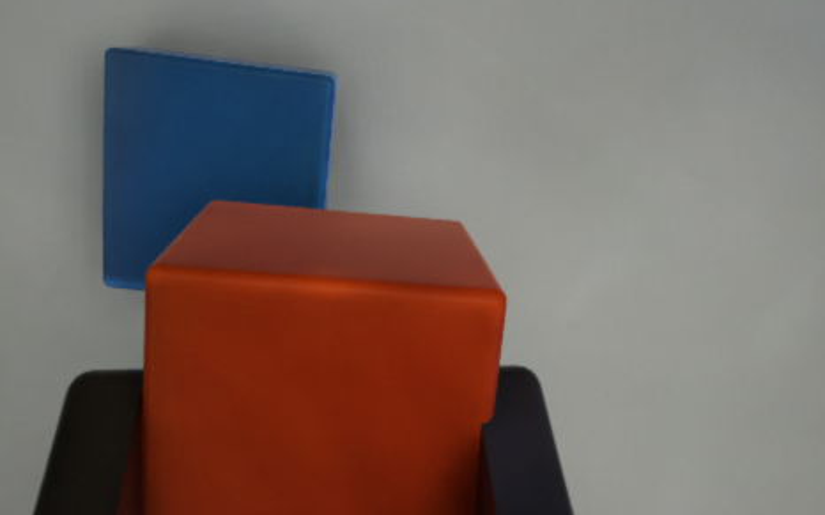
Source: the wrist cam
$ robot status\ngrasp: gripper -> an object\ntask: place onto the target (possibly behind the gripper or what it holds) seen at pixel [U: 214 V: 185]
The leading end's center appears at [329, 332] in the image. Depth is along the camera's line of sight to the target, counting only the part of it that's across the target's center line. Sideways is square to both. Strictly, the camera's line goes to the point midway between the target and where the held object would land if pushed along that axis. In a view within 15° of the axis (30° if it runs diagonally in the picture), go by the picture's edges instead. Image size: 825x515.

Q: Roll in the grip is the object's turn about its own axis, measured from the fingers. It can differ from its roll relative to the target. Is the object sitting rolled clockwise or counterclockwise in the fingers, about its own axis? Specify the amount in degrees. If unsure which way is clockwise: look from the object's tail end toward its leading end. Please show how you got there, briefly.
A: Across its leading end, its midline runs from [203, 323] to [450, 340]
Square in the fingers, that would run from [203, 331] to [451, 333]
So it's rolled about 4° clockwise
Final answer: clockwise, 4 degrees
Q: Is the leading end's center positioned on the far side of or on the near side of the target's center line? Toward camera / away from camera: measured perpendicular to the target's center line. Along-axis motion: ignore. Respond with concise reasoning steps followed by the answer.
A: Leading end at [329, 332], target at [214, 185]
Gap along the axis ≈ 20.4 mm
Pushed straight on, it lands at [335, 281]
Its miss has a component of 42.8 px to the far side
Scale that way ≈ 6.99 px/mm
Offset = 42.8 / 6.99 = 6.1 mm
Final answer: far side
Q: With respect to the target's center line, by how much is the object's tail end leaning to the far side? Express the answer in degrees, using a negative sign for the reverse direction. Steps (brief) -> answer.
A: Leading end at [329, 332]
30 mm back along its center line: [318, 451]
If it were straight, that would be at [314, 459]
The difference has a component of 8.3 px to the near side
At about 11.07 px/mm, that's 8.3 / 11.07 = 0.7 mm
Its tail end leans asin(0.7 / 30) = 1° that way, so its leading end points to the far side
Final answer: -1
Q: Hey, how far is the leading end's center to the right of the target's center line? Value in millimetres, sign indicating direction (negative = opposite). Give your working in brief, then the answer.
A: Leading end at [329, 332], target at [214, 185]
Gap along the axis ≈ 20.4 mm
Pushed straight on, it lands at [335, 281]
Its miss has a component of 148.5 px right
Scale that way ≈ 7.37 px/mm
Offset = 148.5 / 7.37 = 20.1 mm
Final answer: 20.1
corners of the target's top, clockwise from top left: [101, 46], [336, 74], [316, 309], [97, 291]
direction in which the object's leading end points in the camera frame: [-0.10, -0.25, 0.96]
